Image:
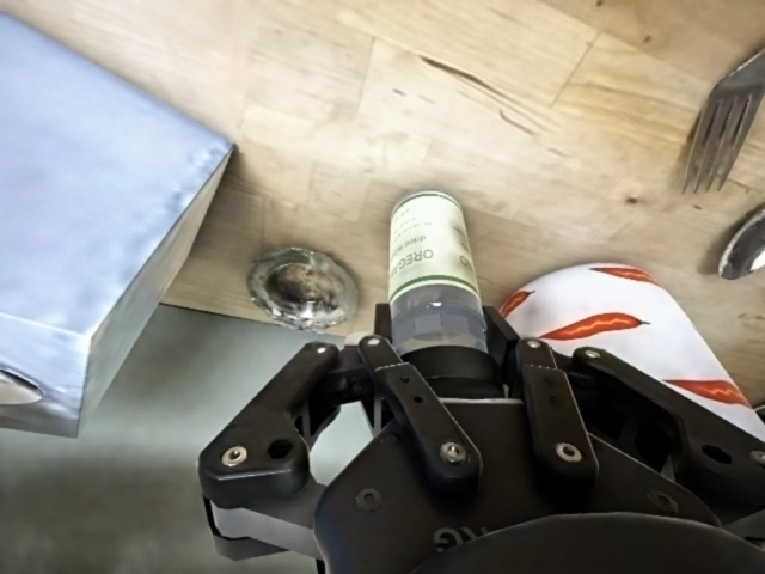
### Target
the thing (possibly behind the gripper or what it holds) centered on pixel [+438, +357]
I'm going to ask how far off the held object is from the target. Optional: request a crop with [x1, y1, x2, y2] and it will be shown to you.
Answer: [340, 290, 500, 450]
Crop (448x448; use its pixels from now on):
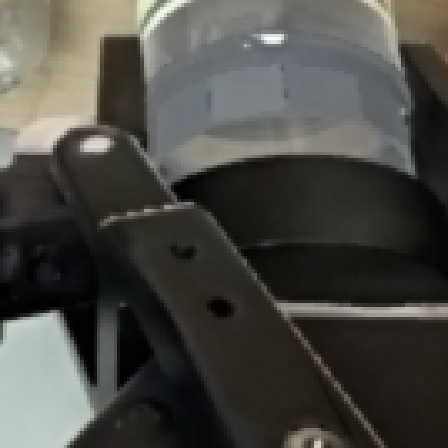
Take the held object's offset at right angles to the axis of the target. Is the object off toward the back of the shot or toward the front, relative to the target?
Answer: Toward the back
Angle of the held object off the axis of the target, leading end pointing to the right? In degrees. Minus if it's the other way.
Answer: -0.8
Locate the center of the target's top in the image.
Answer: x=277, y=189
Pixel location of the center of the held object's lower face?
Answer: x=284, y=236
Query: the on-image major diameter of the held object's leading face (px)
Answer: 318
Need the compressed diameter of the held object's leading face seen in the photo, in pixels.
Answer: 148
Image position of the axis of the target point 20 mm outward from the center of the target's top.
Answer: x=290, y=309
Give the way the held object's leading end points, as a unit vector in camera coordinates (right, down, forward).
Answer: [0.00, -0.75, 0.66]
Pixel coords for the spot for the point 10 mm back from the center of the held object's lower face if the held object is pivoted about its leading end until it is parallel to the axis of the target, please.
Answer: x=290, y=297
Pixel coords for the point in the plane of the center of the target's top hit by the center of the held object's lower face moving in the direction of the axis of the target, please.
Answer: x=280, y=199
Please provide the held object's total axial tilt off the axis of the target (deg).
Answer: 1.1
